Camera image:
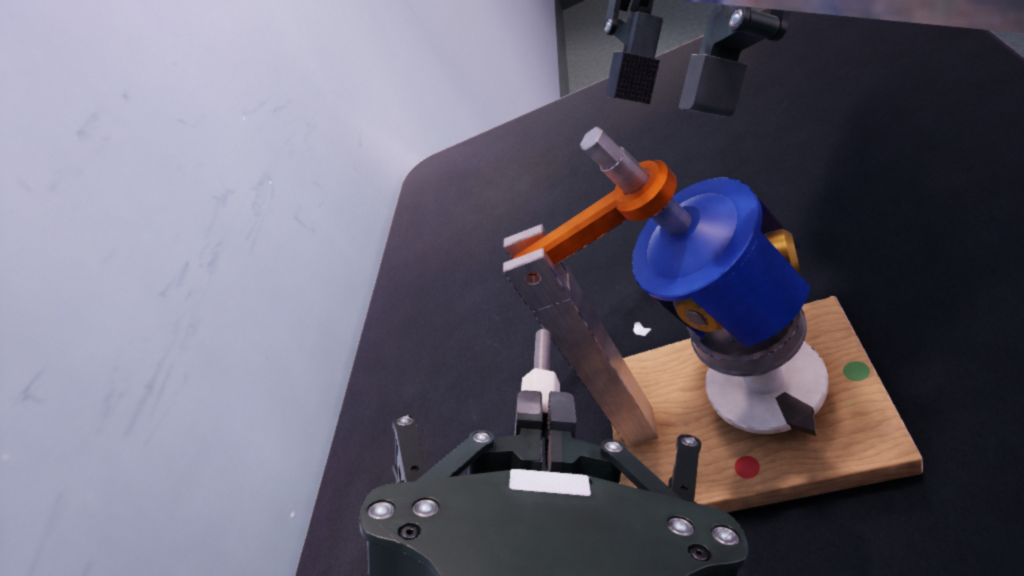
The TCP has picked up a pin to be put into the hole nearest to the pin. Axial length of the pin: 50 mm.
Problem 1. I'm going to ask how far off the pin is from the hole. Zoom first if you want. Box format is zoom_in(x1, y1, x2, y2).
zoom_in(450, 260, 610, 420)
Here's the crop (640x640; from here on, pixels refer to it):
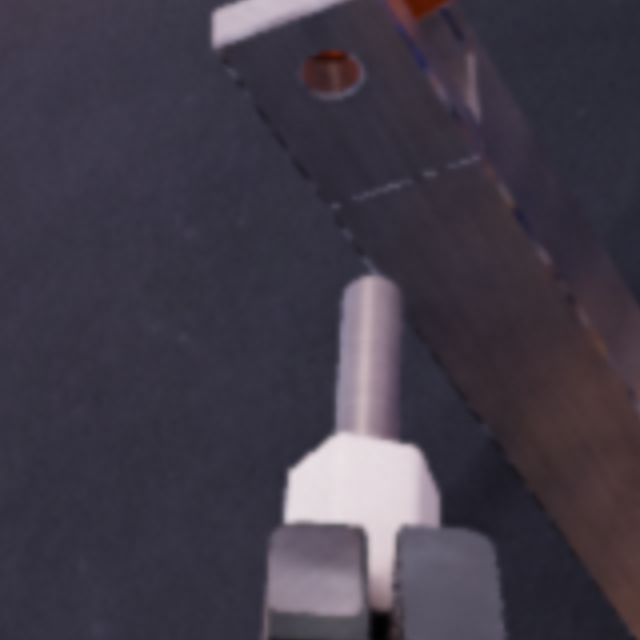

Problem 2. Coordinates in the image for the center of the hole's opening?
(331, 74)

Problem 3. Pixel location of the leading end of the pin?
(373, 293)

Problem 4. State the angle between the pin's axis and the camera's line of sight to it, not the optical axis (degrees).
39°

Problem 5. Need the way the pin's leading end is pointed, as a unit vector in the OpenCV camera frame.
[0.07, -0.56, 0.82]

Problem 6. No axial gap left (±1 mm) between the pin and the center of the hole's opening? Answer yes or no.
no

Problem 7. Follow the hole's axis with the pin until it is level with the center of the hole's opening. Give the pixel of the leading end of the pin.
(365, 86)

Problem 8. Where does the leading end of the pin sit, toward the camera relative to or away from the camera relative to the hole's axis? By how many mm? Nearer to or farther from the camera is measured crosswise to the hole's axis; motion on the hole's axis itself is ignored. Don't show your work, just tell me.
away, 2.0 mm

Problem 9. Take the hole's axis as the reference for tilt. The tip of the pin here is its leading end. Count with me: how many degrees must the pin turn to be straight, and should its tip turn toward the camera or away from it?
11 degrees, toward the camera.

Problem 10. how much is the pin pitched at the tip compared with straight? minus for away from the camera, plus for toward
-11°

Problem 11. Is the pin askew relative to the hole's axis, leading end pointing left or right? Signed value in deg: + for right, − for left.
3
